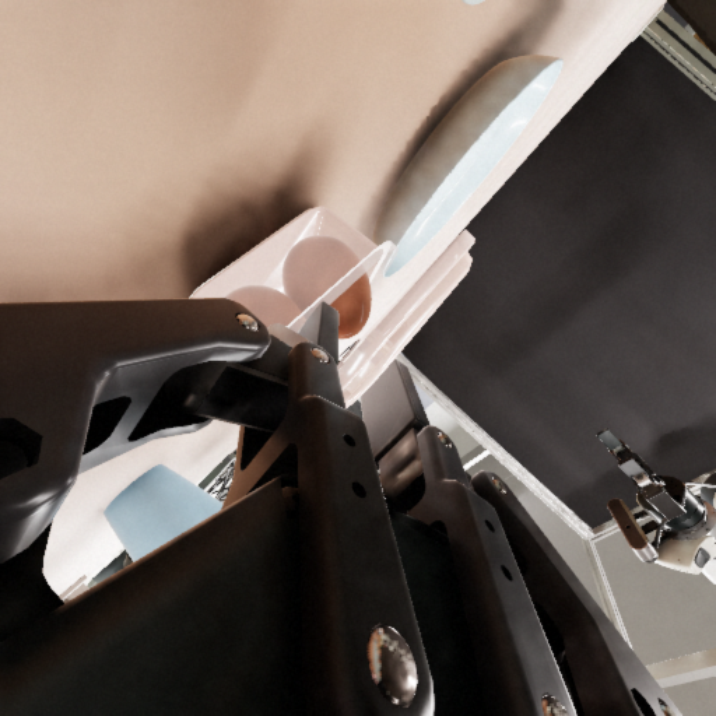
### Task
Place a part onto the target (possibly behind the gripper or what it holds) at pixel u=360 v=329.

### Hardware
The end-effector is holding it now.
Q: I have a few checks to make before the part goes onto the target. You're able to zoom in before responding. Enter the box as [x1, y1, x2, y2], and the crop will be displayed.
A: [190, 170, 510, 490]
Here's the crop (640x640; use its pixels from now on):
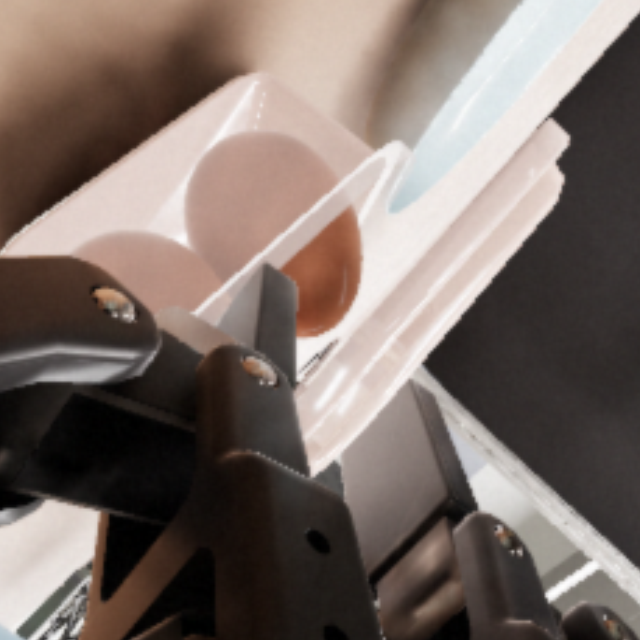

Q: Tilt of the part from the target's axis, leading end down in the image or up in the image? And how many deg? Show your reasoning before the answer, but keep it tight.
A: Leading end at (360,336)
10 mm back along its center line: (391,365)
If it were straight, that would be at (390,365)
The difference has a component of 0.8 px up in the image
At about 4.21 px/mm, that's 0.8 / 4.21 = 0.2 mm
Its back end leans asin(0.2 / 10) = 1° that way, so its leading end points down in the image
Final answer: 1 deg down

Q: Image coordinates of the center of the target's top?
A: (341,318)

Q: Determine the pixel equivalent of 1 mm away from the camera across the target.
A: 0.3

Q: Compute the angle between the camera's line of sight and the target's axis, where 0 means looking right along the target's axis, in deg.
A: 86

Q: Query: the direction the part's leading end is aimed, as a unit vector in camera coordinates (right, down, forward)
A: [-0.74, -0.67, 0.03]

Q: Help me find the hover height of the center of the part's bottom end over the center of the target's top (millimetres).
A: 6.5

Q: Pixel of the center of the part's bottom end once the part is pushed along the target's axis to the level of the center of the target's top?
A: (340,318)
